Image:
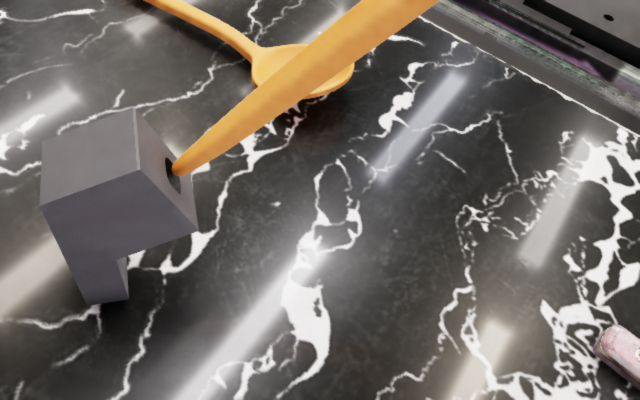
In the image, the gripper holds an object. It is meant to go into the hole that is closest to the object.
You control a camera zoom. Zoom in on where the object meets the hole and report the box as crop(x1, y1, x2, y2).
crop(120, 70, 300, 250)
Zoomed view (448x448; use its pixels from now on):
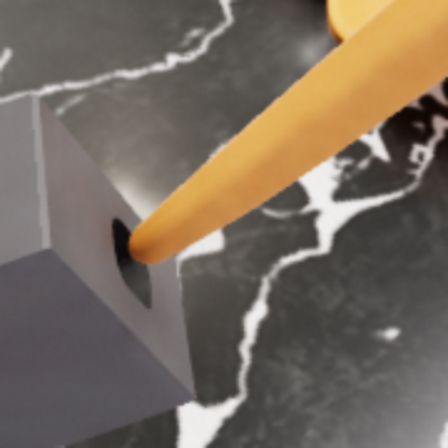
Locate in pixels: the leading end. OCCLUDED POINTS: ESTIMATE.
[135, 255]
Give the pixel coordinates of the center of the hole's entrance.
[133, 263]
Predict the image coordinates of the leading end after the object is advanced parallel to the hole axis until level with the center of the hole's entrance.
[126, 258]
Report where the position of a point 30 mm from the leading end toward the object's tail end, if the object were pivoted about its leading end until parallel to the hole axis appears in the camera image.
[401, 159]
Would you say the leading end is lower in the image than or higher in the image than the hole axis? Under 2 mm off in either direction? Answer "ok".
ok
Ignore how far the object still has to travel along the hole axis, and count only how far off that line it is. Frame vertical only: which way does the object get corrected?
Toward the bottom
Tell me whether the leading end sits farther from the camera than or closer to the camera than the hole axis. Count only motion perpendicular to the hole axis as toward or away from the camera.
closer
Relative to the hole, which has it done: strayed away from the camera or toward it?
toward
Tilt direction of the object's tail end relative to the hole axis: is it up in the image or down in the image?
up
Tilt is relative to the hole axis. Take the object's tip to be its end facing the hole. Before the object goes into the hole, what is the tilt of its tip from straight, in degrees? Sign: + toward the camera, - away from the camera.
-19°
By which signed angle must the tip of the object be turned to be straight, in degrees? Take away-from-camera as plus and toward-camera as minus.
-19°
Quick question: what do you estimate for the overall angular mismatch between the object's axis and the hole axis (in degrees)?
24°
